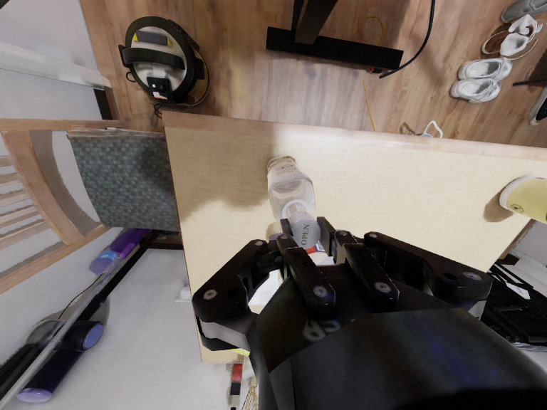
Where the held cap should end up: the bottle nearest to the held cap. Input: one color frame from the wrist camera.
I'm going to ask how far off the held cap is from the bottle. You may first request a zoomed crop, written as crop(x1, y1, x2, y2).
crop(260, 160, 360, 260)
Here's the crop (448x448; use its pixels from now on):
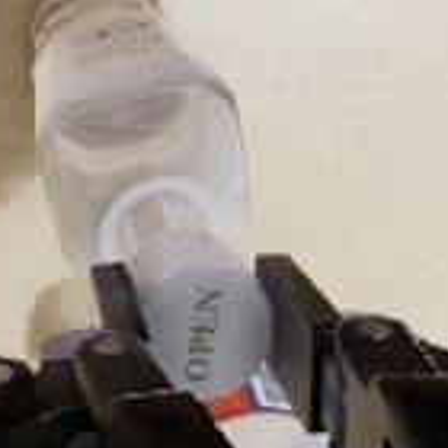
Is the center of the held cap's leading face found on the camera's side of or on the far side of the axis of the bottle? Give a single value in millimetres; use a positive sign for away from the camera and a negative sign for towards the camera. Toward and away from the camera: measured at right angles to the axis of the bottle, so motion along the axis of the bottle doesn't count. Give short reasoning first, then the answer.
Leading end at [184, 296], bottle at [177, 277]
Gap along the axis ≈ 4.0 mm
Pushed straight on, it lands at [181, 287]
Its miss has a component of 9.9 px away from the camera
Scale that way ≈ 3.67 px/mm
Offset = 9.9 / 3.67 = 2.7 mm
=> 2.7
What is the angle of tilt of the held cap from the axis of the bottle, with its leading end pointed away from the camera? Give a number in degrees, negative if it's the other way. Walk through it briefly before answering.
If it were straight, the held cap would be seen about 34° from end-on
It's seen about 24° from end-on
Its tail end leans 34 - 24 = 10° towards the camera, so its leading end points away from the camera
=> 10
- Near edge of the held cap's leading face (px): [162, 234]
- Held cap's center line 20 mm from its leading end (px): [202, 332]
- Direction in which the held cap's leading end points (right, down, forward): [-0.03, -0.24, 0.97]
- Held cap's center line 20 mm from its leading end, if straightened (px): [201, 349]
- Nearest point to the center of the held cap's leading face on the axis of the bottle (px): [180, 287]
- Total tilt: 11°
